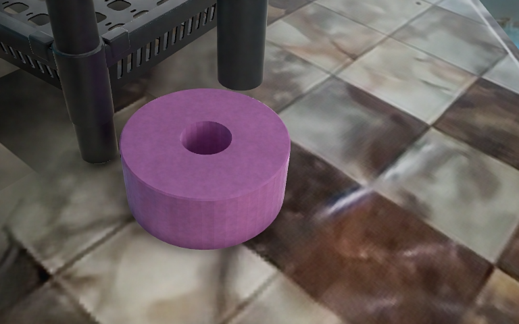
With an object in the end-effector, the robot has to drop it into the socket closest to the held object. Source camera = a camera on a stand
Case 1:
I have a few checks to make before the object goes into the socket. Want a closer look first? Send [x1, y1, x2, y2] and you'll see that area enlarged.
[100, 10, 340, 250]
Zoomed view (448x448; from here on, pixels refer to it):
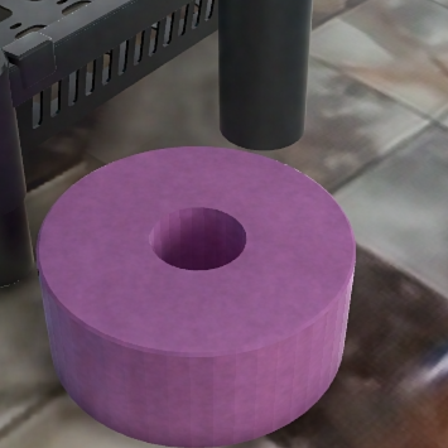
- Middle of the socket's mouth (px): [198, 237]
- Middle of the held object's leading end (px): [262, 125]
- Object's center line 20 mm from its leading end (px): [264, 37]
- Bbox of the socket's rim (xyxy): [149, 207, 246, 270]
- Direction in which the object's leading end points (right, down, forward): [-0.05, 0.73, 0.68]
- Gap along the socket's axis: 33.6 mm
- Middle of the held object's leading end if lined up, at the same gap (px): [197, 114]
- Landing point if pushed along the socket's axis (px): [256, 249]
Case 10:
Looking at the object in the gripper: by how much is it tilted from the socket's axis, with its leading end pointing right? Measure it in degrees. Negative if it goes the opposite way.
1
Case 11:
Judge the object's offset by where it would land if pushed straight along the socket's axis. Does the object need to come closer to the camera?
No.
